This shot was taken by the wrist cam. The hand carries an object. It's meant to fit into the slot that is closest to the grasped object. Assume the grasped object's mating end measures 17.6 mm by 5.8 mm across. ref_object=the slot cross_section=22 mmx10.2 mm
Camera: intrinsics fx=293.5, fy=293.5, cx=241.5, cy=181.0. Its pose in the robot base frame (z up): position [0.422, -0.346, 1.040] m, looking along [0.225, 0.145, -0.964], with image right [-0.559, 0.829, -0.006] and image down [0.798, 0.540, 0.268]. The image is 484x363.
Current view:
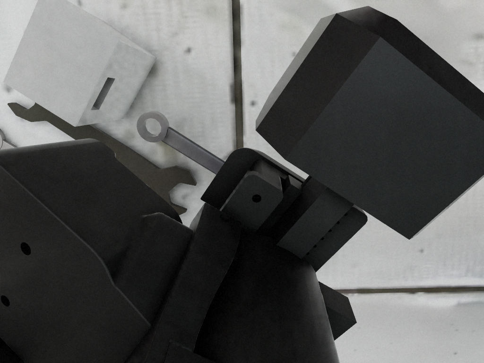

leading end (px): [139, 118]
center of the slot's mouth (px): [103, 94]
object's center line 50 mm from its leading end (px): [213, 162]
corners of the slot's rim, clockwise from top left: [107, 77], [115, 78], [98, 109], [90, 110]

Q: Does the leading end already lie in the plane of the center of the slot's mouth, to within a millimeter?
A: no
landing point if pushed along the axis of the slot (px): [98, 91]
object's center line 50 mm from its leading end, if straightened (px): [212, 165]

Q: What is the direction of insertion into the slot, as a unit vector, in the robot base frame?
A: [0.00, -1.00, 0.00]

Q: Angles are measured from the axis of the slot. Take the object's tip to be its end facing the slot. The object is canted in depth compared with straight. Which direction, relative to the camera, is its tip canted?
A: Toward the camera

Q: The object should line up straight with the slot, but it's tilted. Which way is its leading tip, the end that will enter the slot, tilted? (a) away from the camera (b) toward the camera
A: b

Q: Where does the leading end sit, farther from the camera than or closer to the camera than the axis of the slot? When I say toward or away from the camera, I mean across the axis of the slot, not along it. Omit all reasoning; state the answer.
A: closer

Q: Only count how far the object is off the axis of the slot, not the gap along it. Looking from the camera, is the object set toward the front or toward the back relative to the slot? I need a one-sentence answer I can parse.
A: It is set toward the front.

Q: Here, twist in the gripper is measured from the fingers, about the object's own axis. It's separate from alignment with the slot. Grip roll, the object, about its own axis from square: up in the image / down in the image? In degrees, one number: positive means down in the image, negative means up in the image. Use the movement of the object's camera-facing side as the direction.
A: -5.1

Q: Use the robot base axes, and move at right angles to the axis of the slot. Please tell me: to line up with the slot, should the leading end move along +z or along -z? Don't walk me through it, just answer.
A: -z

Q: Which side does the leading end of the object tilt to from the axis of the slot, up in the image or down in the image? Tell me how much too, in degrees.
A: down, 1.9°

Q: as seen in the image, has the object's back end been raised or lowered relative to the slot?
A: it's been raised.
